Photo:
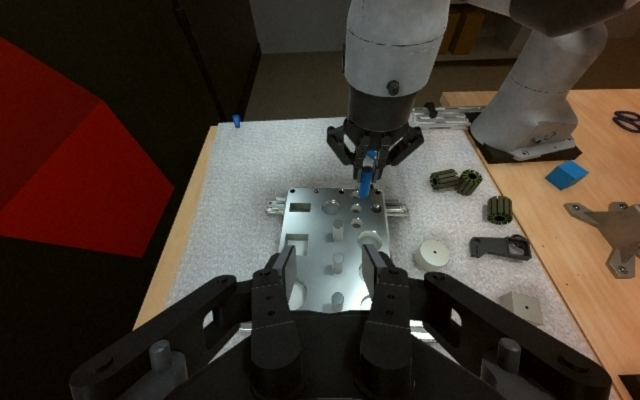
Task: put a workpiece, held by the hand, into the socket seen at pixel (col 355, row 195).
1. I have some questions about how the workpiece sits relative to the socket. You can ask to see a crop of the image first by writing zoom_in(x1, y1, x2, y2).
zoom_in(320, 120, 420, 220)
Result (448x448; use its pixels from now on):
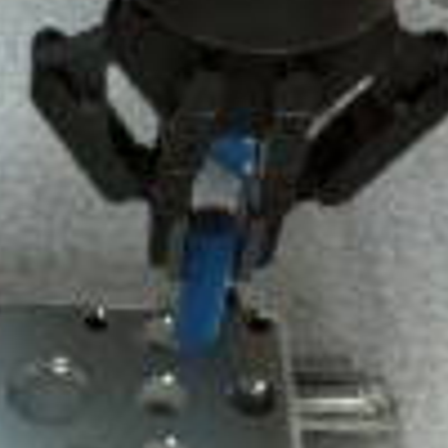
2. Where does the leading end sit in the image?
[193, 331]
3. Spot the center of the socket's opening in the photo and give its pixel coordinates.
[159, 336]
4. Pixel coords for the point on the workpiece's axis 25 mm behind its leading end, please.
[200, 291]
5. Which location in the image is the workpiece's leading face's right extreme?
[216, 335]
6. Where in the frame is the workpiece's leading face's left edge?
[171, 328]
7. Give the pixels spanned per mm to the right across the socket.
2.5
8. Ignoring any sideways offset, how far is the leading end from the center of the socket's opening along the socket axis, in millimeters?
Can't tell exactly at this size: roughly 0 to 40 mm. A closer look would settle it.
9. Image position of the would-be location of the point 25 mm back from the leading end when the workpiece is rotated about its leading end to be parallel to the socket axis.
[200, 292]
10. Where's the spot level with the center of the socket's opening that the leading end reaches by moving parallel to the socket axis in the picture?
[191, 343]
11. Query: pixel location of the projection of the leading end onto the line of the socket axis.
[161, 325]
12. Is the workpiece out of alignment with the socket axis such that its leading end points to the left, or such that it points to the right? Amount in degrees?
0°
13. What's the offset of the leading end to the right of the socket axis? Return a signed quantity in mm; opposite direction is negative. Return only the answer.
13.2
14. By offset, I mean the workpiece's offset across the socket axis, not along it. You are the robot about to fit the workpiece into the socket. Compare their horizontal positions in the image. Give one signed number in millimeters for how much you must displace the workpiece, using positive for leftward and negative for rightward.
+13.2 mm
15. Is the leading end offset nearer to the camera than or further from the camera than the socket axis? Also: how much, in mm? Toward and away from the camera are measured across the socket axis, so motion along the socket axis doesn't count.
Can't tell exactly from this view: somewhere between 4.0 mm nearer and 6.0 mm further. I'd look again from closer, or from another side.
